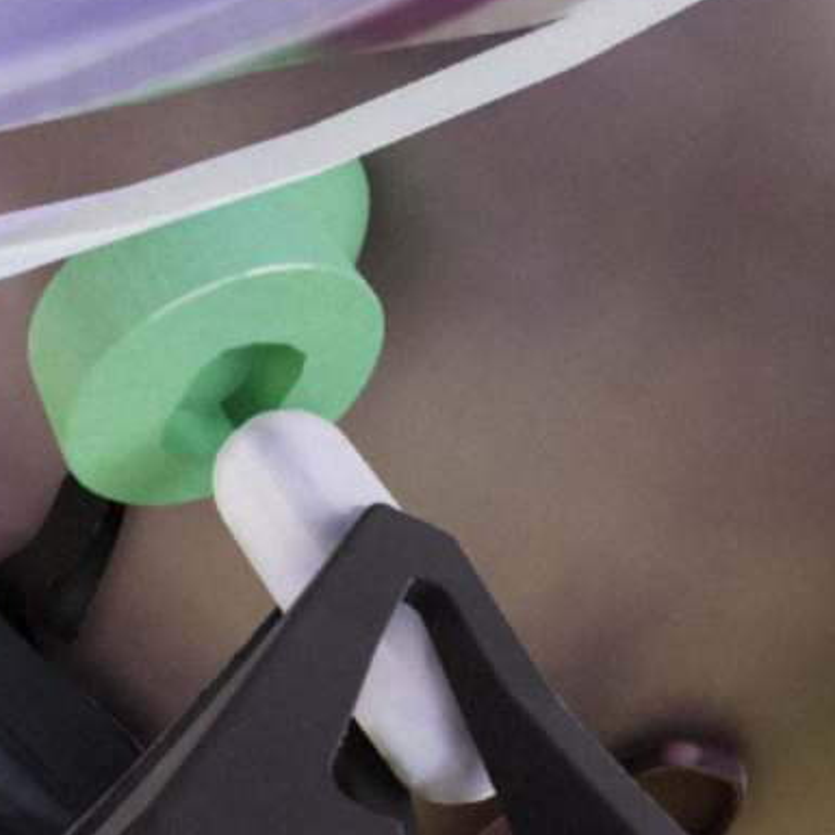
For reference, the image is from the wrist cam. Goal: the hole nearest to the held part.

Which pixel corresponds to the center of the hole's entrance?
(233, 401)

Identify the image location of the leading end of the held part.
(250, 430)

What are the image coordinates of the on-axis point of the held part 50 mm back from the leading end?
(427, 678)

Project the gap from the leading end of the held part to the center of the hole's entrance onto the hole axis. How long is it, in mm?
8.1 mm

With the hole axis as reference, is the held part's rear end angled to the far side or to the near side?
far side

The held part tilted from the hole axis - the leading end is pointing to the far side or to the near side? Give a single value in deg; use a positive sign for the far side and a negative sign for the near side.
-4

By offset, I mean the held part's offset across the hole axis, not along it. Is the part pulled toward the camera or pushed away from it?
pulled
